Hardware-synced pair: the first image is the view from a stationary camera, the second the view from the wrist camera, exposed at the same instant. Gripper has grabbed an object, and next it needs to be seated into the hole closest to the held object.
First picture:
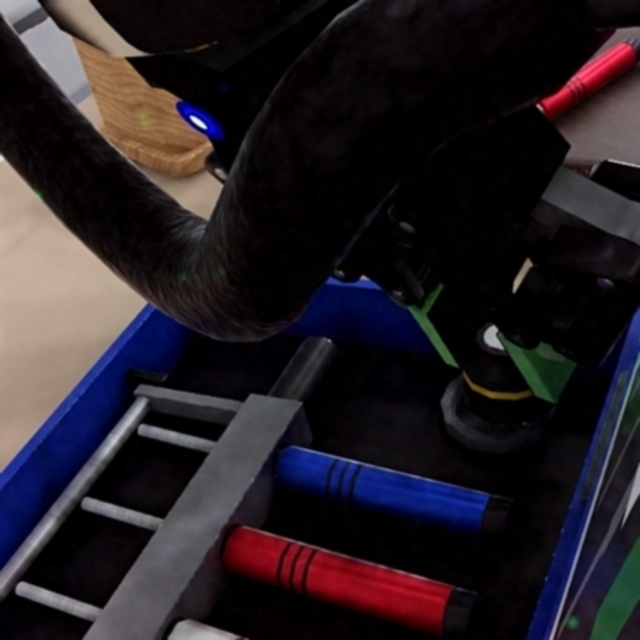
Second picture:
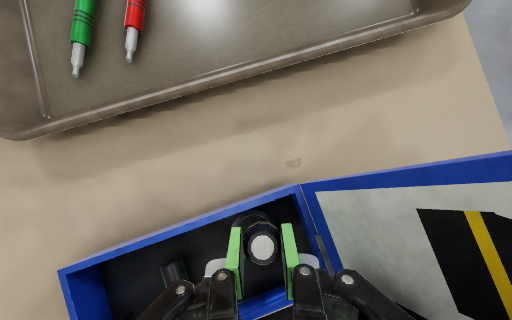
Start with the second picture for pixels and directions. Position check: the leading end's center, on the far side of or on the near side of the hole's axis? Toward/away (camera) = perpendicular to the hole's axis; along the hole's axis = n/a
far side
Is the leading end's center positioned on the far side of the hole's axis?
yes
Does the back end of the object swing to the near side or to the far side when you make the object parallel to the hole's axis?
far side
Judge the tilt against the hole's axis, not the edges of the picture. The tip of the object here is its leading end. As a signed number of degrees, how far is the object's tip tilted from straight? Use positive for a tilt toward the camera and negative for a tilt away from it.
-6°
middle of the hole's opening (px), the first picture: [499, 399]
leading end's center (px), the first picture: [510, 398]
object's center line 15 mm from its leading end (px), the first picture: [508, 361]
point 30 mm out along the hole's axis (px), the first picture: [489, 329]
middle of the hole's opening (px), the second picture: [254, 235]
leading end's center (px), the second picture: [262, 240]
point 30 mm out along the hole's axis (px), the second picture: [252, 248]
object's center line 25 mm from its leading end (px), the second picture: [262, 247]
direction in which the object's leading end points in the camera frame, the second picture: [0.03, 0.17, 0.98]
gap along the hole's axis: 5.4 mm
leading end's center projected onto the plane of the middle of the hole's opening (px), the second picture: [262, 237]
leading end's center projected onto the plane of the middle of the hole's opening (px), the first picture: [511, 410]
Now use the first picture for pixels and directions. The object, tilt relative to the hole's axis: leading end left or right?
left
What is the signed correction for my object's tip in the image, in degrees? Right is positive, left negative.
4°
